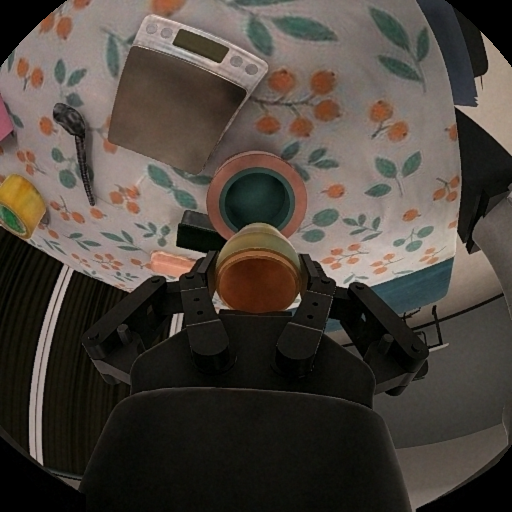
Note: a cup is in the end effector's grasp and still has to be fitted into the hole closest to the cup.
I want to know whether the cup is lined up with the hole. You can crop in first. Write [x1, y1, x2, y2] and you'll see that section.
[150, 120, 340, 310]
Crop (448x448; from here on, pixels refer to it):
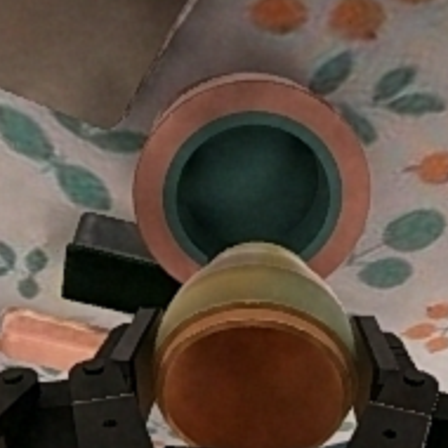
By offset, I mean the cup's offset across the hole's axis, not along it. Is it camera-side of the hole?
No.
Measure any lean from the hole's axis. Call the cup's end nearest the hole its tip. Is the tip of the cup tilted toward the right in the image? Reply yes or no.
yes
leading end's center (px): [257, 293]
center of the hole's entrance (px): [253, 200]
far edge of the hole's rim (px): [264, 268]
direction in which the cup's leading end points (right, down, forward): [0.03, -0.54, 0.84]
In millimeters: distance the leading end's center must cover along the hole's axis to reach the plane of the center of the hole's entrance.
Can't tell exactly at this size: about 17 to 37 mm. A closer look would settle it.
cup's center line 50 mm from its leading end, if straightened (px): [270, 385]
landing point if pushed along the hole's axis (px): [252, 259]
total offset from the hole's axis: 24.8 mm
